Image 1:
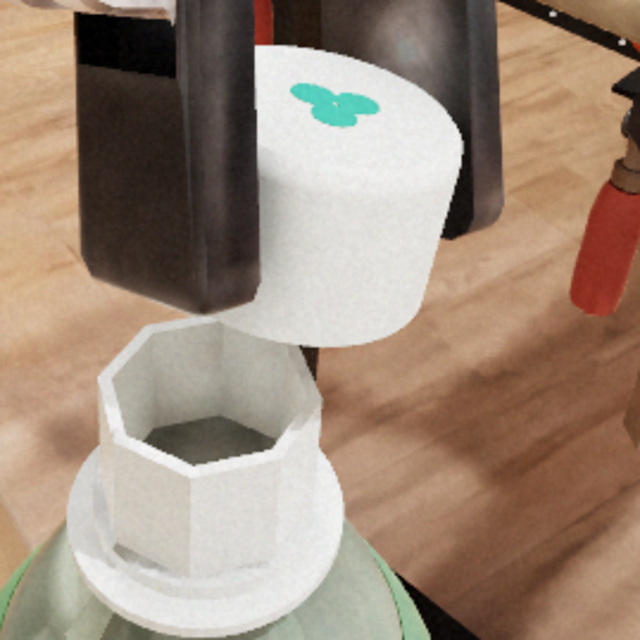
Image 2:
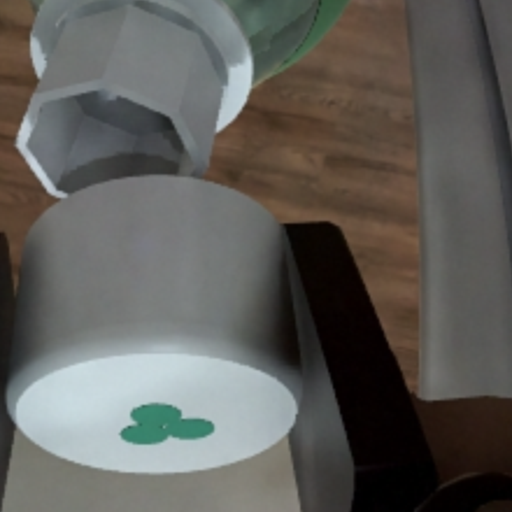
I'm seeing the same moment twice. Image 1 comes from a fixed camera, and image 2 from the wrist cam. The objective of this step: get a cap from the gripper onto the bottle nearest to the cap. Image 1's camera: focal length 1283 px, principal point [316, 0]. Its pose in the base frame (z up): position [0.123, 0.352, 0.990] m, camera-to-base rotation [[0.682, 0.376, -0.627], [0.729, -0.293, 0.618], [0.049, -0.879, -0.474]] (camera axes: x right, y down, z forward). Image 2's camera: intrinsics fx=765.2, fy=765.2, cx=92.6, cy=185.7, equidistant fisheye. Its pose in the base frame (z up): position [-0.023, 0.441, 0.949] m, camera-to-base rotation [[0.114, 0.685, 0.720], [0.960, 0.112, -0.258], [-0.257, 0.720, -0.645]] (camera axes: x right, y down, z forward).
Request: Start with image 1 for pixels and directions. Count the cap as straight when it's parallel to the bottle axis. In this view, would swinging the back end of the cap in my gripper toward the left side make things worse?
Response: No
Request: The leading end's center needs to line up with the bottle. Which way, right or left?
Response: Left
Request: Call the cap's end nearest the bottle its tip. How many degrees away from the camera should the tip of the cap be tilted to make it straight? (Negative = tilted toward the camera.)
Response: 7.8°
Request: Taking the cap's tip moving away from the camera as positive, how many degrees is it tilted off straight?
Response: -7.8°
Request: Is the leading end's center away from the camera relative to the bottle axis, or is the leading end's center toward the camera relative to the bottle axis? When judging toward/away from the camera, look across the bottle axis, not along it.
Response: Away
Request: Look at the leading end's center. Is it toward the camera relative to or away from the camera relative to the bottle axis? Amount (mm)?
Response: Away, 4.4 mm
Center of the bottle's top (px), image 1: [210, 387]
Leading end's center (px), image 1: [287, 259]
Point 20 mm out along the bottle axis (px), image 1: [212, 243]
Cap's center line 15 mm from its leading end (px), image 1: [317, 137]
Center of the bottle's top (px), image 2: [109, 156]
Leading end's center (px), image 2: [155, 267]
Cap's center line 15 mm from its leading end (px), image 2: [156, 387]
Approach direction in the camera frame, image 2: [0.26, -0.72, 0.64]
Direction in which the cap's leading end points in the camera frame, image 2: [0.04, -0.73, 0.68]
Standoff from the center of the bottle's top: 14.4 mm
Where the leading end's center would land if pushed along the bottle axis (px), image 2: [179, 175]
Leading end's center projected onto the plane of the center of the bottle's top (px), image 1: [282, 359]
